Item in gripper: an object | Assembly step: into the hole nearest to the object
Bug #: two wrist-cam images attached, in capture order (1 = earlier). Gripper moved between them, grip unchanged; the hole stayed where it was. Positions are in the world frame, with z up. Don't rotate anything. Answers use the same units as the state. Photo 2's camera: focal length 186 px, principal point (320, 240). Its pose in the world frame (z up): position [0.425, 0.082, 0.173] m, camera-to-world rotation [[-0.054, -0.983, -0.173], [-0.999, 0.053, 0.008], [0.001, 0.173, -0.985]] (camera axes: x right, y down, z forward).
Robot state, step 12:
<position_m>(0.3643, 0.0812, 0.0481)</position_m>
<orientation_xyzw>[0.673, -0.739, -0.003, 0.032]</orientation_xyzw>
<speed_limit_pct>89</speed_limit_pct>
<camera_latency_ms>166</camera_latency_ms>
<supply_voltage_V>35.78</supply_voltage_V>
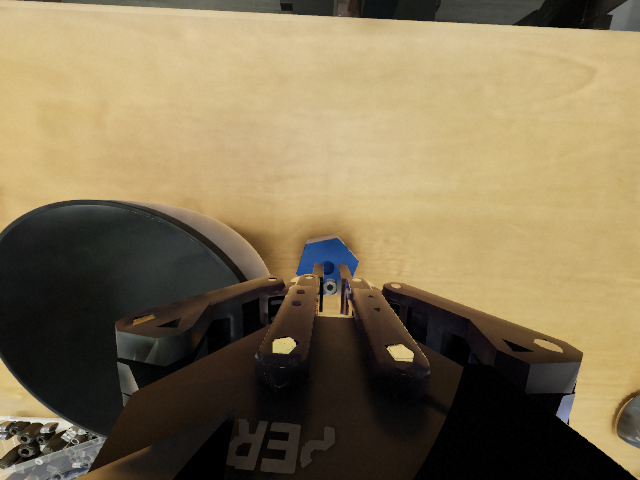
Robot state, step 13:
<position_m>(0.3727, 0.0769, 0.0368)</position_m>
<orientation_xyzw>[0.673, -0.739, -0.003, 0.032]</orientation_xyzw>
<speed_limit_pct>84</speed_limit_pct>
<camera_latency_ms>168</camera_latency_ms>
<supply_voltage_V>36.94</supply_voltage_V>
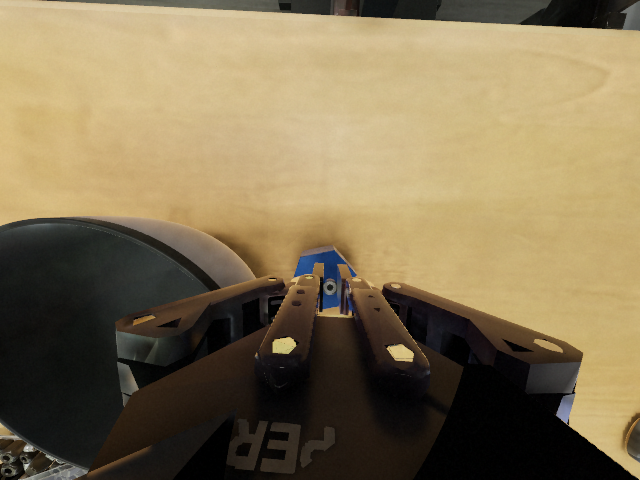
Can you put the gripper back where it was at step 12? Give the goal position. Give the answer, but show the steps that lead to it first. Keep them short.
Now at (0.3727, 0.0769, 0.0368)
Move by (-0.0084, 0.0043, 0.0113)
x: 0.3727 - 0.0084 = 0.3643
y: 0.0769 + 0.0043 = 0.0812
z: 0.0368 + 0.0113 = 0.0481
=> (0.3643, 0.0812, 0.0481)

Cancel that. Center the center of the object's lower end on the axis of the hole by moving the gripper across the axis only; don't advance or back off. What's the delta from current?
(-0.0021, 0.0051, 0.0000)

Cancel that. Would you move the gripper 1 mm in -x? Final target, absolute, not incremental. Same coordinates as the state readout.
(0.3717, 0.0769, 0.0368)
